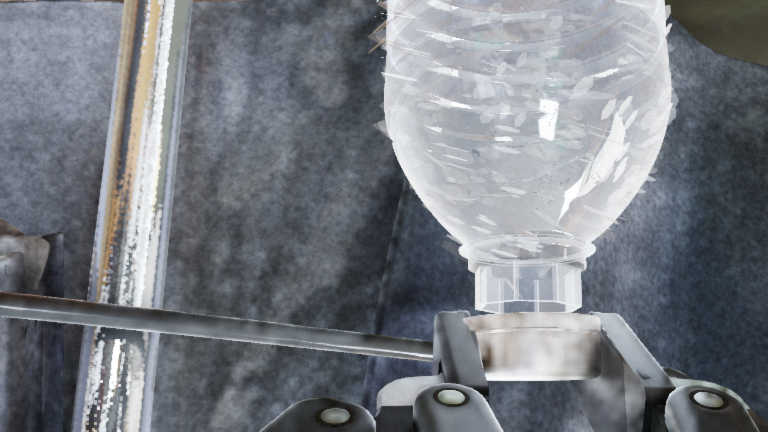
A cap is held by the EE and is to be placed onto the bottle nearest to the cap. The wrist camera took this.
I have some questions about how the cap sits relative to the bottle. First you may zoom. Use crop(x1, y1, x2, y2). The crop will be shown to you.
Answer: crop(420, 190, 660, 430)
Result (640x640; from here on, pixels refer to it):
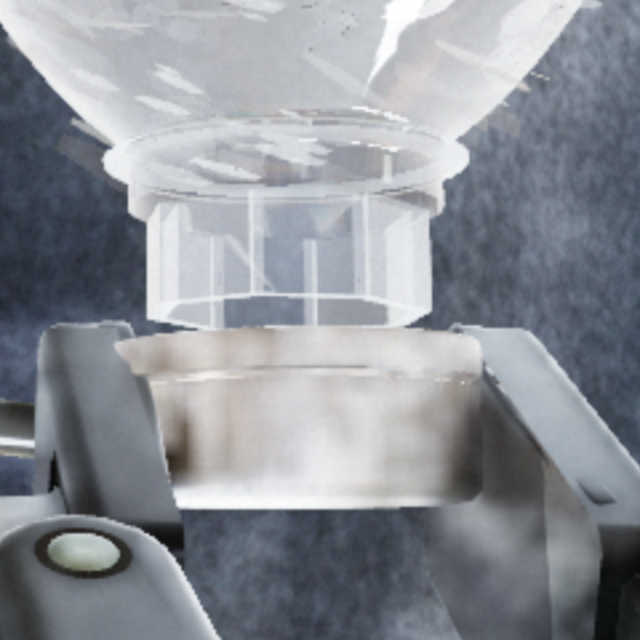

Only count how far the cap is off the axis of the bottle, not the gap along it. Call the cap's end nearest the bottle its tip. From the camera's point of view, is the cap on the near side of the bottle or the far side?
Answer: The near side.

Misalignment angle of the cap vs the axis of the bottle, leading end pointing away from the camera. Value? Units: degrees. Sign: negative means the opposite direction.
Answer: -2

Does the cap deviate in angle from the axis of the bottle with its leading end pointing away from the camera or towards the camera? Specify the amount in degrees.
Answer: 2 degrees towards
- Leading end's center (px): (290, 346)
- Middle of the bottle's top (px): (286, 314)
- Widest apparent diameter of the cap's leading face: 372 px
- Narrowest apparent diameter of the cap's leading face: 39 px
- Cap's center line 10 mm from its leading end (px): (296, 477)
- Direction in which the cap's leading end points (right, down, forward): [0.00, -0.97, 0.24]
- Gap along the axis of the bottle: 3.5 mm
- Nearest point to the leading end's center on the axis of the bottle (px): (287, 357)
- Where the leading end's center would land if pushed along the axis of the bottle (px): (289, 301)
